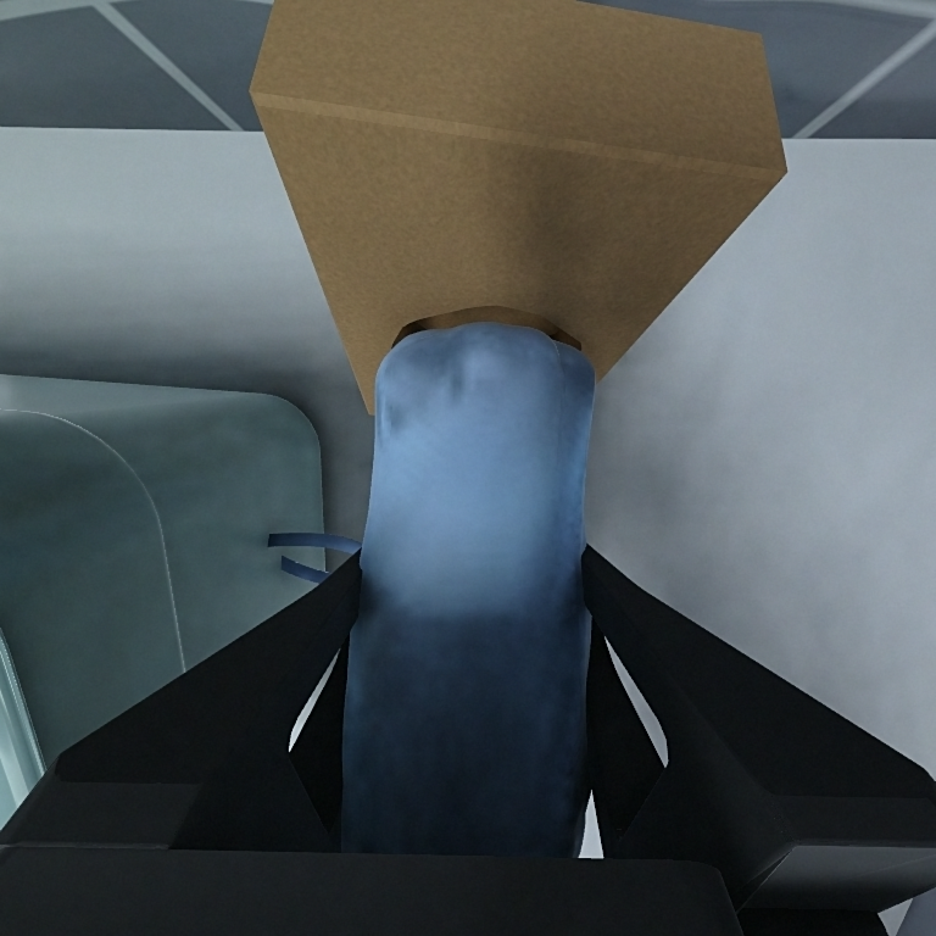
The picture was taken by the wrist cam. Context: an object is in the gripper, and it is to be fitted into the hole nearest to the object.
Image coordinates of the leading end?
(485, 348)
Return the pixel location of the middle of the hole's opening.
(485, 361)
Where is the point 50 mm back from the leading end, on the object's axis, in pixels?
(476, 539)
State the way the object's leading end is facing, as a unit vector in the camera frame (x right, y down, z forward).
[0.04, -1.00, 0.08]
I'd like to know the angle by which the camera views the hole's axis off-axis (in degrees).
60°
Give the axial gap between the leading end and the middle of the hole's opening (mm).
6.1 mm
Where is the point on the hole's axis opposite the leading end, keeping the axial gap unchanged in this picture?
(484, 379)
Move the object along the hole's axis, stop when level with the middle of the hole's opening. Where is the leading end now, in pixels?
(486, 328)
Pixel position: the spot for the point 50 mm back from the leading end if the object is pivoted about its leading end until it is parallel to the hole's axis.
(474, 539)
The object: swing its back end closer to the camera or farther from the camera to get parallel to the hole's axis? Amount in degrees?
Closer, 10°
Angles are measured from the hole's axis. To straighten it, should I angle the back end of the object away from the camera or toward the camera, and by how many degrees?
Toward the camera, 10 degrees
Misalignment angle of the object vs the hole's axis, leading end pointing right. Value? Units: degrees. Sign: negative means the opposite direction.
-1
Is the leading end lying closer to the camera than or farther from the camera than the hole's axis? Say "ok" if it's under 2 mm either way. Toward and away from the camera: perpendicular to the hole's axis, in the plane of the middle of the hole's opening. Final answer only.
Closer
